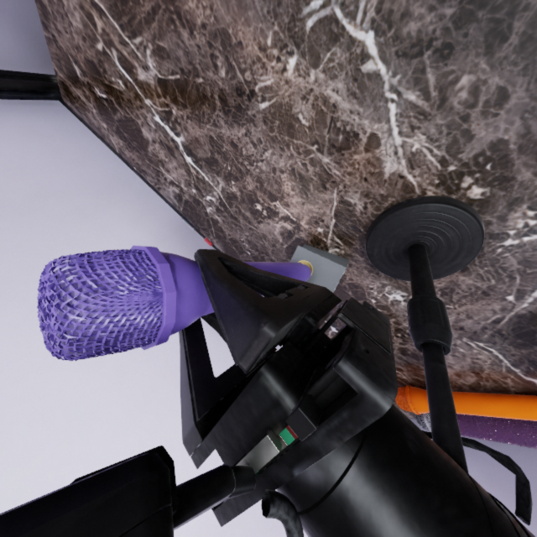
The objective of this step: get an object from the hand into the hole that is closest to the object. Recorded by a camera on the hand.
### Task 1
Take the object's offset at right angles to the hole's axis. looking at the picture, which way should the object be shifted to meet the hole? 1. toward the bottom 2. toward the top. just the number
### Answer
2
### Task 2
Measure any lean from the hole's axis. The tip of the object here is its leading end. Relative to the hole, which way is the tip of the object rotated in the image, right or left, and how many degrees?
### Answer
Right, 11 degrees
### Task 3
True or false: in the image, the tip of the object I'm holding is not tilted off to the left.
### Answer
True
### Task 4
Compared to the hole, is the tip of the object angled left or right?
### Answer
Right.
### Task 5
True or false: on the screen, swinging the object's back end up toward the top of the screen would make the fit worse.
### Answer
False
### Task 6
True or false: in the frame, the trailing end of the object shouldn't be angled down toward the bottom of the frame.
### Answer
True
